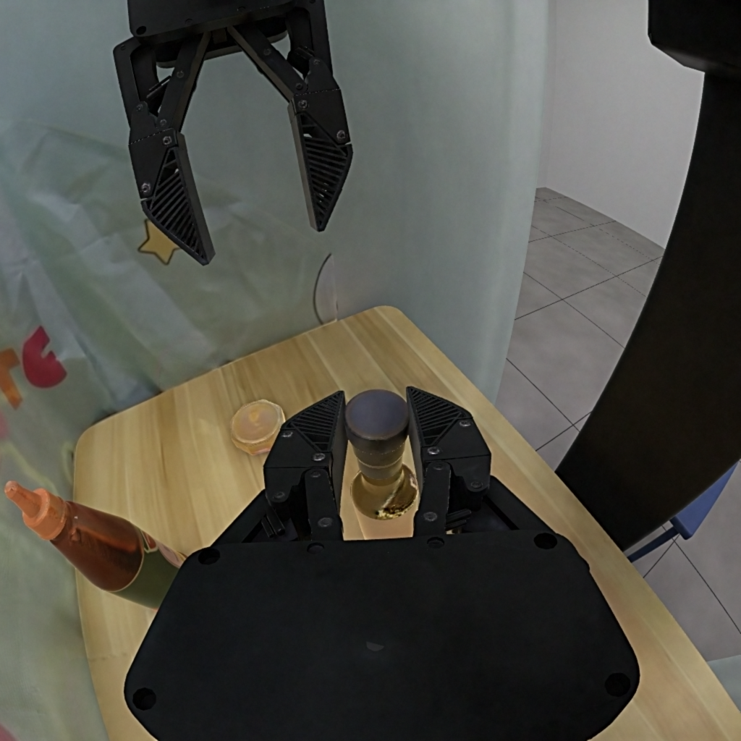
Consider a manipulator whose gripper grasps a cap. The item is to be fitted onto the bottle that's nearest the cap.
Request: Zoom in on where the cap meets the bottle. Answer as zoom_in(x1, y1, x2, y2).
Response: zoom_in(330, 370, 460, 500)
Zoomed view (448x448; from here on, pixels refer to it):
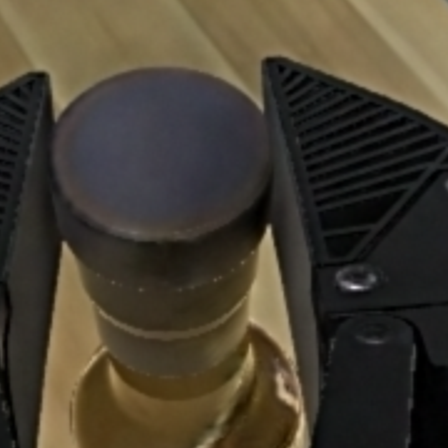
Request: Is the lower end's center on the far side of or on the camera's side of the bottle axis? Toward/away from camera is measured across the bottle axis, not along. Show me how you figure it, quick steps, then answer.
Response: Lower end at (171, 311), bottle at (178, 336)
Gap along the axis ≈ 3.6 mm
Pushed straight on, it lands at (173, 321)
Its miss has a component of 15.0 px away from the camera
Scale that way ≈ 5.01 px/mm
Offset = 15.0 / 5.01 = 3.0 mm
So: far side
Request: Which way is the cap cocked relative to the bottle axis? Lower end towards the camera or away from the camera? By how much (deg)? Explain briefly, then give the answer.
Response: If it were straight, the cap would be seen about 30° from end-on
It's seen about 32° from end-on
Its tail end leans 32 - 30 = 2° away from the camera, so its lower end points towards the camera
So: towards, 2 degrees
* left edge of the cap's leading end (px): (93, 319)
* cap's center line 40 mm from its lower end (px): (158, 167)
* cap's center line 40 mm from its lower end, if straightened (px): (155, 174)
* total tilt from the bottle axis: 2 degrees
